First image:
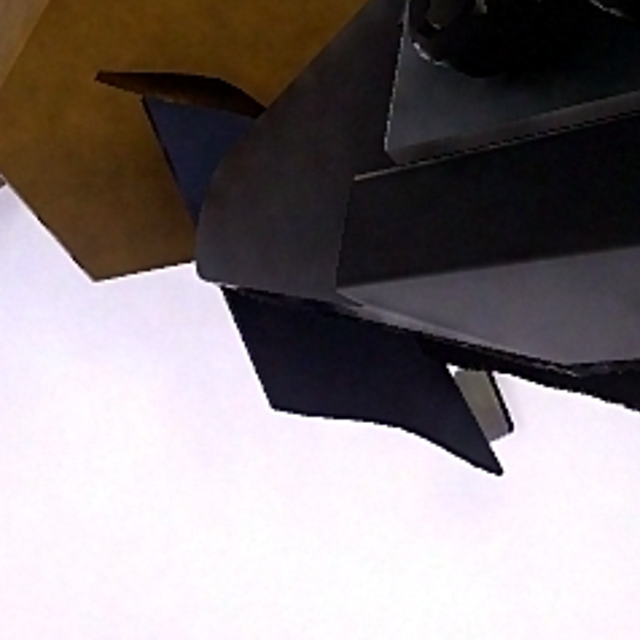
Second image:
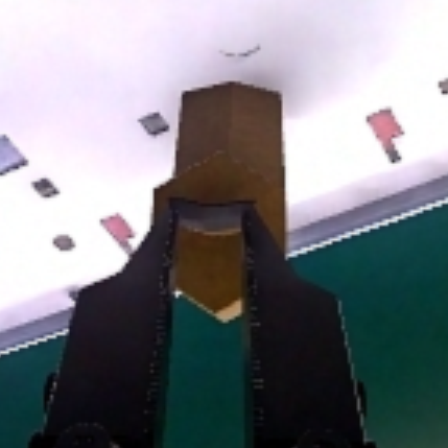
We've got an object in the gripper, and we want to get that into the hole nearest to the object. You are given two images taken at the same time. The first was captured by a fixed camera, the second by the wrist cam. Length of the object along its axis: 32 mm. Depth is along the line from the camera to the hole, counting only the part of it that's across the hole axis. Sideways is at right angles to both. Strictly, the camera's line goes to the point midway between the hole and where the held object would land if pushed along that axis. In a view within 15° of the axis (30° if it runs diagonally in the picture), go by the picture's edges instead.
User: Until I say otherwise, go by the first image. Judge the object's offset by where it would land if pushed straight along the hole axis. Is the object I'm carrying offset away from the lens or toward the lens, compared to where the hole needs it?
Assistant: It's offset away from the lens.
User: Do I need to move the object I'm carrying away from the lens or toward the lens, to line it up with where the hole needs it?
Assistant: I need to move it toward the lens.
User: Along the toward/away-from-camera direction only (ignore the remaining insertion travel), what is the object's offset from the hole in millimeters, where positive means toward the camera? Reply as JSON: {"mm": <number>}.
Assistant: {"mm": -1}
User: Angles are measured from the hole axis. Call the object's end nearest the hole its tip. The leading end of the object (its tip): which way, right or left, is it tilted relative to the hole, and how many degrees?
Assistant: Right, 3°
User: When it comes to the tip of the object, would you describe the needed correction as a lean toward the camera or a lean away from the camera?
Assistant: Toward
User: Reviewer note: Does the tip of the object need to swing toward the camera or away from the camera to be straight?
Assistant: The tip needs to swing 5° toward the camera.
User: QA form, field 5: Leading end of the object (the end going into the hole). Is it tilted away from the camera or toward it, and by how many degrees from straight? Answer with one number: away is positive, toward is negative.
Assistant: 5°
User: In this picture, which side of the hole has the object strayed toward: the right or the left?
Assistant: It has strayed toward the right.
